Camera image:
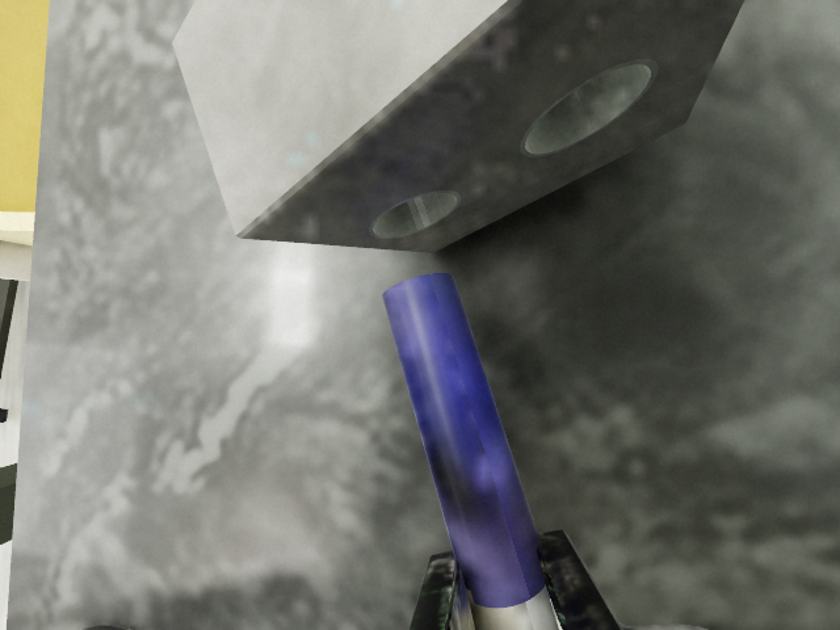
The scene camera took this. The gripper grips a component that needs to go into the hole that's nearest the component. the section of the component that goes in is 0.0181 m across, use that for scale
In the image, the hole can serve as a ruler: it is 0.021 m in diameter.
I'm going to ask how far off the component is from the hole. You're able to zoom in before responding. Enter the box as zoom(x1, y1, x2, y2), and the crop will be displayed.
zoom(230, 170, 650, 590)
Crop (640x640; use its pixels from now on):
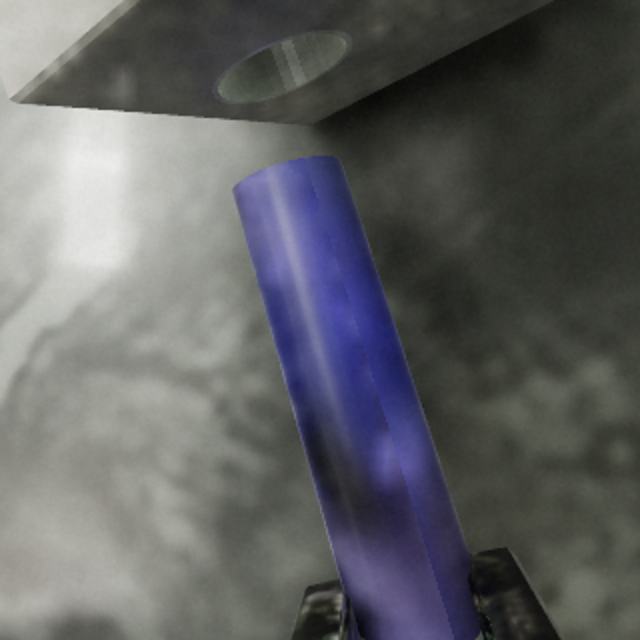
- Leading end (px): (286, 176)
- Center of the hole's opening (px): (282, 70)
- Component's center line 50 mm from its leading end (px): (395, 513)
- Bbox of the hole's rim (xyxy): [218, 34, 346, 101]
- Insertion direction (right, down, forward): [-0.34, -0.94, 0.06]
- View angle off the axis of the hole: 71°
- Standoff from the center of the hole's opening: 15.6 mm
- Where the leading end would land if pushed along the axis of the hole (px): (253, 84)
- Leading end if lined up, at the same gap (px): (316, 164)
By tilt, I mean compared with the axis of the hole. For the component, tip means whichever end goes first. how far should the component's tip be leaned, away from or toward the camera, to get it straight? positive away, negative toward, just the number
-9°
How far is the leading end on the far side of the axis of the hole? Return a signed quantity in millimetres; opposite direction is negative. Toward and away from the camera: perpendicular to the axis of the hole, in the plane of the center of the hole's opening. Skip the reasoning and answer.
0.9
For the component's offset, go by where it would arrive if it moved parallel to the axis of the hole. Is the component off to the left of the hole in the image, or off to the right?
It's off to the left.
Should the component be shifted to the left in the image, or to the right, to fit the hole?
It should be shifted to the right.
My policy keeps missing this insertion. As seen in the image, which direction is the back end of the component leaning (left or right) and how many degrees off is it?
Left, 2 degrees
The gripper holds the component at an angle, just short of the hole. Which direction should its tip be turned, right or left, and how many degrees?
Left, 2 degrees
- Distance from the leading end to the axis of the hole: 5.1 mm
